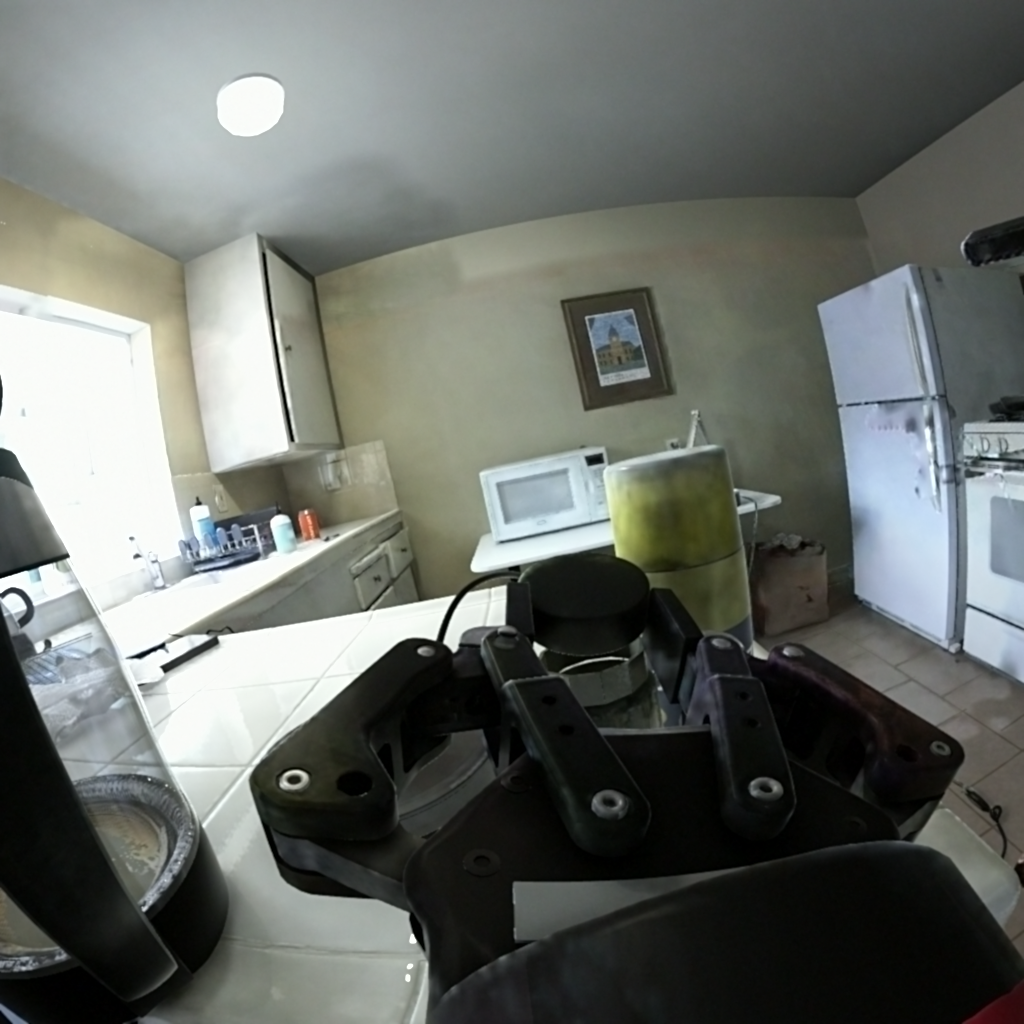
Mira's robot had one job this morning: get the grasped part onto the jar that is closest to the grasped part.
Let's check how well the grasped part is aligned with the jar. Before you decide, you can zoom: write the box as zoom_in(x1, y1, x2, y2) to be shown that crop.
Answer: zoom_in(500, 550, 690, 740)
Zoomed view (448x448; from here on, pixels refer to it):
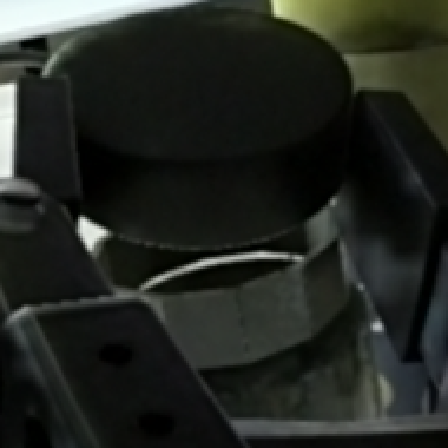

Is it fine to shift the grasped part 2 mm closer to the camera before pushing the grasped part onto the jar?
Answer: No. Tilt the grasped part's top 8 deg left and 16 deg farther from the camera, pivoting on its bottom. Then make that move, and push it straight on.
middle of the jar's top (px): [213, 238]
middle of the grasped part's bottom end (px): [197, 158]
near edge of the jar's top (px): [223, 294]
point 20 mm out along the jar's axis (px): [189, 112]
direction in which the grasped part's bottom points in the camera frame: [0.08, 0.92, 0.39]
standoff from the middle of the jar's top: 12 mm
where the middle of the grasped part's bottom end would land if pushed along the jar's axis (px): [211, 232]
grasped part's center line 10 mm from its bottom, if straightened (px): [185, 94]
